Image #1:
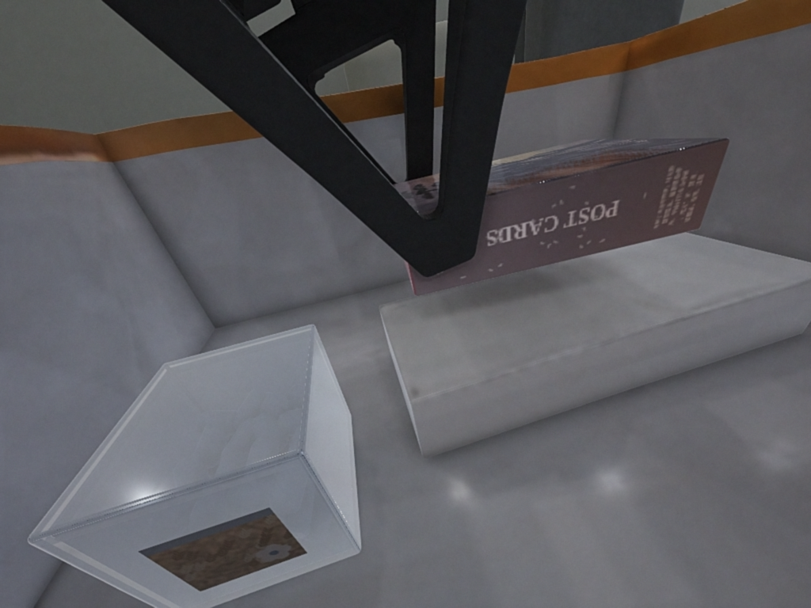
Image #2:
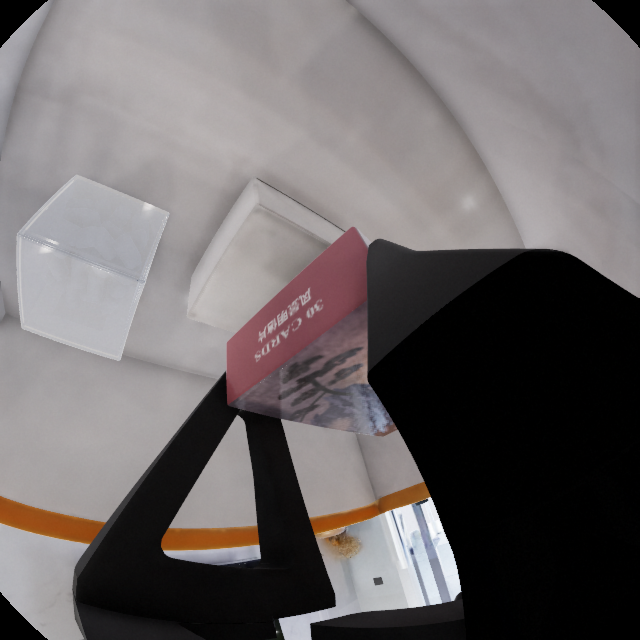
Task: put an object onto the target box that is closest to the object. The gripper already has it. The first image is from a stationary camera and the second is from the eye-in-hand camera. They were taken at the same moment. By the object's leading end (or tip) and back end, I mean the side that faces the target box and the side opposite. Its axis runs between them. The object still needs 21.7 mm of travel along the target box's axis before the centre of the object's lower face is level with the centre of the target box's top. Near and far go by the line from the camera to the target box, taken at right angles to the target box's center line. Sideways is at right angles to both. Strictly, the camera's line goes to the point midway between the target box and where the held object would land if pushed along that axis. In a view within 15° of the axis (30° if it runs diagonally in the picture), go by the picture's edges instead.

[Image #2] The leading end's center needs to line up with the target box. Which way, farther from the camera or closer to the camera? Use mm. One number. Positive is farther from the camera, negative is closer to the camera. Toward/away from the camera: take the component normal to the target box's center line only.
+22.8
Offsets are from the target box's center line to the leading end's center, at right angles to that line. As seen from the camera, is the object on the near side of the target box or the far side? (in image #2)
near
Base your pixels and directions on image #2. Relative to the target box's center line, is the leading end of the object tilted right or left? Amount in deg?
Right, 1.2 degrees
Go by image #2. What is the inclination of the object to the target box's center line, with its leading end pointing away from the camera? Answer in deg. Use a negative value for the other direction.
+1.8
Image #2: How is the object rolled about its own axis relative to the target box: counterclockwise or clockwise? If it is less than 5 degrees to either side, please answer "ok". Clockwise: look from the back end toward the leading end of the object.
Clockwise
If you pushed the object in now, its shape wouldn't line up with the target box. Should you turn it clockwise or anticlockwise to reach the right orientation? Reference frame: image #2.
Turn it anticlockwise.
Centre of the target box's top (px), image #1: (579, 288)
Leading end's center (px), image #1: (515, 236)
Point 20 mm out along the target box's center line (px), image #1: (587, 236)
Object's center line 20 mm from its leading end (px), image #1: (515, 178)
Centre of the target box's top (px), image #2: (360, 328)
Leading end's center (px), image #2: (364, 340)
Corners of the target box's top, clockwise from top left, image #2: (258, 201), (465, 333), (400, 380), (184, 319)
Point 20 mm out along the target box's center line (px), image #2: (374, 363)
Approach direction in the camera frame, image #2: [-0.23, -0.74, 0.63]
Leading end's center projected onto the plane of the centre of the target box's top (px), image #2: (347, 299)
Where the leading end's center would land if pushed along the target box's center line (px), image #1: (513, 289)
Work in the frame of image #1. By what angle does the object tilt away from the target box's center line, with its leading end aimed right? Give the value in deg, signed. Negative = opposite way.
+1.6
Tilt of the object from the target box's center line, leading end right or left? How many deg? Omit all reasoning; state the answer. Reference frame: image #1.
Right, 1.6 degrees
